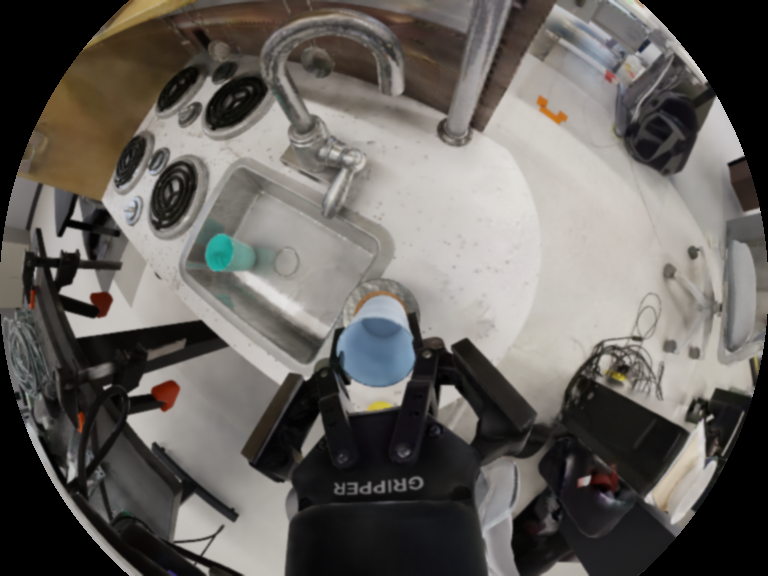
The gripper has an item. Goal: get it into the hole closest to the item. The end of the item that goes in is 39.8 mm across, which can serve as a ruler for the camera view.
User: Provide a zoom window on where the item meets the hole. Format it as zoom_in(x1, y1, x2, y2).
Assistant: zoom_in(330, 260, 450, 380)
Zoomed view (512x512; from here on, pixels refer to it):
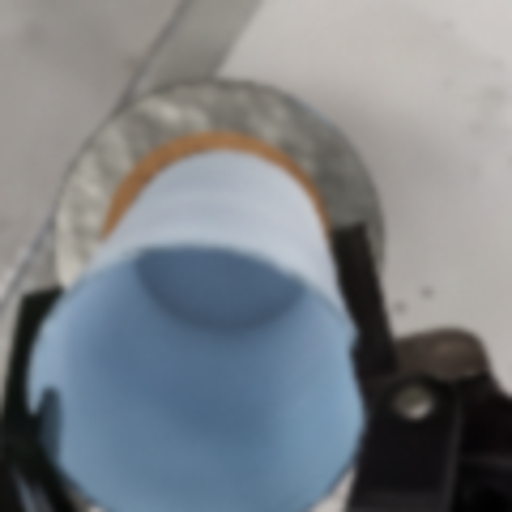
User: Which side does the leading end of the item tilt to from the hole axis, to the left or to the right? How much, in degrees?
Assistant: 0 degrees
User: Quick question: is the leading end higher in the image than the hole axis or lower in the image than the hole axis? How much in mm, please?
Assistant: higher, 2 mm
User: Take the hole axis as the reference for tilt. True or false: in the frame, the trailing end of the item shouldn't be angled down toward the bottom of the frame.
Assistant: True
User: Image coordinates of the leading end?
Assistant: [224, 243]
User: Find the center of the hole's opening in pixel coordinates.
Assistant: [216, 246]
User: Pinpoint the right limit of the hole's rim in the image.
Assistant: [313, 246]
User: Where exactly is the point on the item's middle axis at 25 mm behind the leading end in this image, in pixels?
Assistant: [216, 291]
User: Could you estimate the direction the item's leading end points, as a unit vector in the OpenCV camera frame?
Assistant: [0.05, -0.23, 0.97]
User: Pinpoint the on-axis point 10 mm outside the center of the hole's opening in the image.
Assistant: [213, 251]
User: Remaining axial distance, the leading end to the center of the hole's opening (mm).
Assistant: Unclear when looking along the axis: about 5 to 30 mm. A side view would help.
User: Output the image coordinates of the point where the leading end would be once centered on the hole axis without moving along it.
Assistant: [210, 255]
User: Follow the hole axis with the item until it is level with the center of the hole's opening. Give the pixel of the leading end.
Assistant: [229, 235]
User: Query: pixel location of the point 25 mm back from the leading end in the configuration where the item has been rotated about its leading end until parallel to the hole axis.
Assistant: [216, 256]
